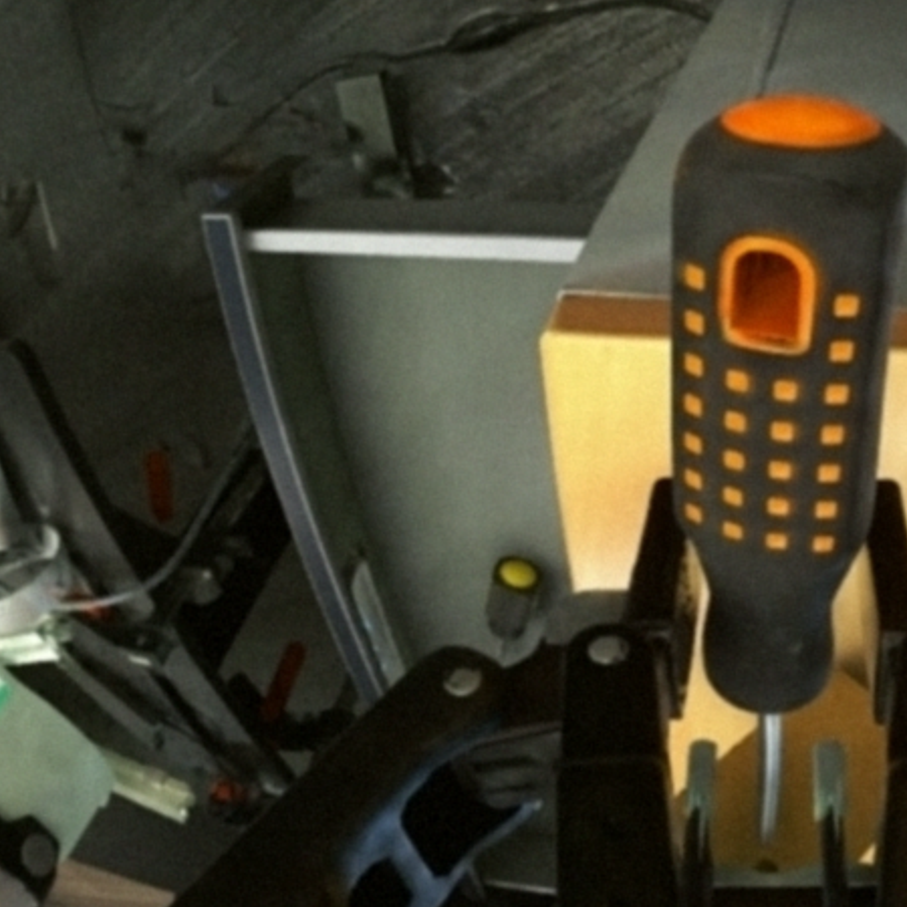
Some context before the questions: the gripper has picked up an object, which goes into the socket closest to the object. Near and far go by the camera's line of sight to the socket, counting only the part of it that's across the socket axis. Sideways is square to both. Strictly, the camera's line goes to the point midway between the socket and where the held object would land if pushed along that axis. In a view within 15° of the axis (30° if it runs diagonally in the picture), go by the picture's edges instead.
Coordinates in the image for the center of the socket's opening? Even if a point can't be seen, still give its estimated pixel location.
(766, 869)
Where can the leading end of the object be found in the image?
(763, 845)
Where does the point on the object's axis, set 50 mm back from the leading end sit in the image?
(767, 737)
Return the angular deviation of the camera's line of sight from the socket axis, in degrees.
33°
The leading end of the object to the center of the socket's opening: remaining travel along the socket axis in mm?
2 mm
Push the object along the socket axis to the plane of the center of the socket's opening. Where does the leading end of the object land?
(760, 849)
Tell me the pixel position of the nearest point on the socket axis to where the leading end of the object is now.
(769, 866)
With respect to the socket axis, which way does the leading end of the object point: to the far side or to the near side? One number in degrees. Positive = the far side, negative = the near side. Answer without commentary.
12
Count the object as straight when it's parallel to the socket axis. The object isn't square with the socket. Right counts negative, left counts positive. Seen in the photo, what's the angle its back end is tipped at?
16°
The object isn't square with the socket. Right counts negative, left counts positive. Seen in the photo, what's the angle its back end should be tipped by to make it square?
-16°
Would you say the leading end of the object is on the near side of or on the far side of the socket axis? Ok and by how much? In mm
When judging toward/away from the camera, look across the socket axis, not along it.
Far side, 4 mm
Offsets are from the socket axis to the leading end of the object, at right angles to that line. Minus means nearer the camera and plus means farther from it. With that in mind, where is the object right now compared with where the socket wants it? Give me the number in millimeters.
+4 mm
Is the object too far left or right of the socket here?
left
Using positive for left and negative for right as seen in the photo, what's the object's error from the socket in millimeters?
+5 mm
